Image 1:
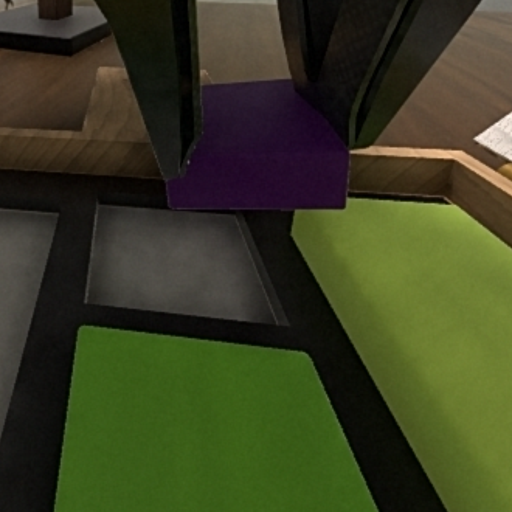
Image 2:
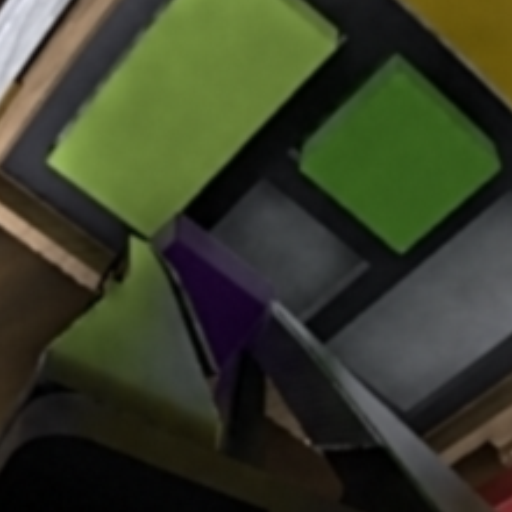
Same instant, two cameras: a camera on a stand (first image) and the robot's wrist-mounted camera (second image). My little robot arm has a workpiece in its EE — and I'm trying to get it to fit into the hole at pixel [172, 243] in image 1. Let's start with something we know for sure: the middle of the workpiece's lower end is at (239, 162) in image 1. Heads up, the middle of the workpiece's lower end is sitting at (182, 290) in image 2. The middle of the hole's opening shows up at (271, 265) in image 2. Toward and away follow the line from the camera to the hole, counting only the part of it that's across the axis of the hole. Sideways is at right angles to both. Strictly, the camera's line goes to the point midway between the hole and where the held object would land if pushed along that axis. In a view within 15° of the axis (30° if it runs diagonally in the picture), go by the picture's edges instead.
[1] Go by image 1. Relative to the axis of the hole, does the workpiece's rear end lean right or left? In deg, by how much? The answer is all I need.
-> 7° left

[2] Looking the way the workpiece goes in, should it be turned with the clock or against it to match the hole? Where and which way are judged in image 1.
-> Against it

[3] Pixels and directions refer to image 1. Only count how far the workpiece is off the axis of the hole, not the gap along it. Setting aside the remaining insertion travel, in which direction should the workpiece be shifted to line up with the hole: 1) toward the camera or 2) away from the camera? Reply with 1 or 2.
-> 1

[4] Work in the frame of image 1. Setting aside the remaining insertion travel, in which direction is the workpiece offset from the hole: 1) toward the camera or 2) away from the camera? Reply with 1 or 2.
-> 2

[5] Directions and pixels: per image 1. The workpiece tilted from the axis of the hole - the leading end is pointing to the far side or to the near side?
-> far side

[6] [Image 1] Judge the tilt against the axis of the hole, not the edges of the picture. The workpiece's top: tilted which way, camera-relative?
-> Toward the camera.

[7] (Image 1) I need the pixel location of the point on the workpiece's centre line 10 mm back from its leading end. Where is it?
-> (237, 117)

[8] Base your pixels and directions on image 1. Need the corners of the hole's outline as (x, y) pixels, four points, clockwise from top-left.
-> (97, 190), (237, 200), (291, 327), (83, 303)

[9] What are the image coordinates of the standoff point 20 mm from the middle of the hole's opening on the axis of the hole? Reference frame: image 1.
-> (180, 145)

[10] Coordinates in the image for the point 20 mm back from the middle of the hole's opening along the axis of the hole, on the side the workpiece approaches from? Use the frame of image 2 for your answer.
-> (260, 321)

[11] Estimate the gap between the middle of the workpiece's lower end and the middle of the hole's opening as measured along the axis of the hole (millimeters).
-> 12

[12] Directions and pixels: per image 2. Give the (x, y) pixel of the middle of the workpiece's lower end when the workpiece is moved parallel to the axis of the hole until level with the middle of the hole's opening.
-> (193, 260)

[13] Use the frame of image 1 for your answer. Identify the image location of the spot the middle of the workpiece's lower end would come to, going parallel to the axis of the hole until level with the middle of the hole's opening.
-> (233, 212)

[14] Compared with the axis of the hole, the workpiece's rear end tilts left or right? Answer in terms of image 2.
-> right

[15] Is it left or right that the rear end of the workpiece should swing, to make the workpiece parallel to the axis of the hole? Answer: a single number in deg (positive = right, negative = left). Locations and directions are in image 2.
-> -11
